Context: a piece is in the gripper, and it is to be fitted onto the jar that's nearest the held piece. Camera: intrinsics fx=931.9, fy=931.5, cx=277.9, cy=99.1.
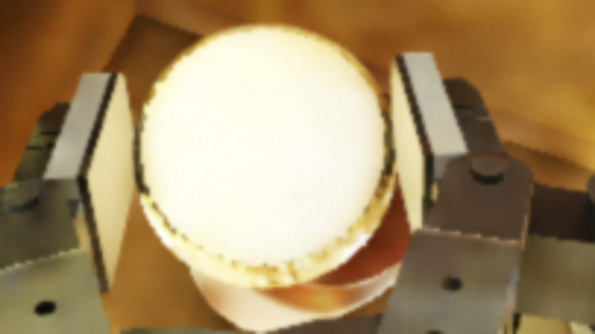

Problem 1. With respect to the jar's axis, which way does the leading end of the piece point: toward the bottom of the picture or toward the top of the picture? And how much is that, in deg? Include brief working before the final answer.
Leading end at [265, 157]
10 mm back along its center line: [262, 142]
If it were straight, that would be at [275, 142]
The difference has a component of 0.2 px toward the top of the picture
At about 5.09 px/mm, that's 0.2 / 5.09 = 0.0 mm
Its rear end leans asin(0.0 / 10) = 0° that way
Answer: 0°

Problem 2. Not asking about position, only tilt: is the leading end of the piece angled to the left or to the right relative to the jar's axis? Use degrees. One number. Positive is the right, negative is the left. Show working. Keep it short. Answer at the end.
Leading end at [265, 157]
10 mm back along its center line: [262, 142]
If it were straight, that would be at [275, 142]
The difference has a component of 12.5 px to the left
At about 5.26 px/mm, that's 12.5 / 5.26 = 2.4 mm
Its rear end leans asin(2.4 / 10) = 14° that way, so its leading end points to the right
Answer: 14

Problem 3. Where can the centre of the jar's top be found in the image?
[342, 174]

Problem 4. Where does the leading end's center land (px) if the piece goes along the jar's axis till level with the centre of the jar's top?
[258, 169]

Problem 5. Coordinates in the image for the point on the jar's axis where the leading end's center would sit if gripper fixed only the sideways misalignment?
[353, 162]

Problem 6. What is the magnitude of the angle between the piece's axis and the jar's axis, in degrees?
14°

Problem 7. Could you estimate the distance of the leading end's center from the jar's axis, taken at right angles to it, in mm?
17.9 mm
